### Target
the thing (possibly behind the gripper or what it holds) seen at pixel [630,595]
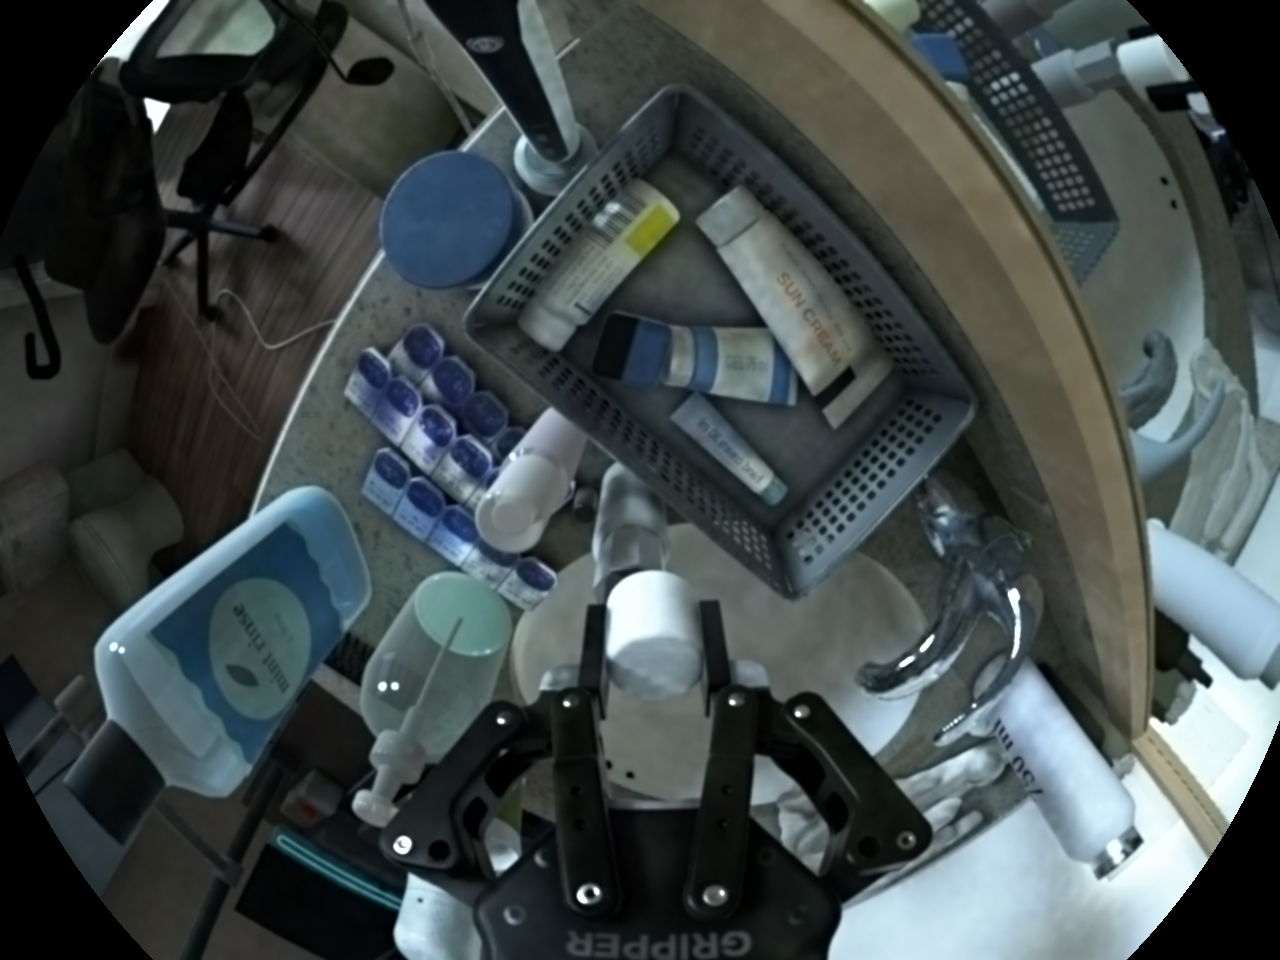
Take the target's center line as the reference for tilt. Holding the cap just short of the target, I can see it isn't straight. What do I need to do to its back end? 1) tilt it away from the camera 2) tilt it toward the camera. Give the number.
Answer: 2

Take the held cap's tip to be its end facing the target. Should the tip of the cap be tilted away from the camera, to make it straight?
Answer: Yes

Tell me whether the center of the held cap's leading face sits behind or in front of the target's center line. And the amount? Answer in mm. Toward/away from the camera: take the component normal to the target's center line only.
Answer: 2.7 mm behind
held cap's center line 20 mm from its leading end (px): (654, 641)
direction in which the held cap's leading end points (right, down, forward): [0.00, -0.40, 0.92]
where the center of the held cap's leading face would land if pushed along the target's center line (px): (652, 601)
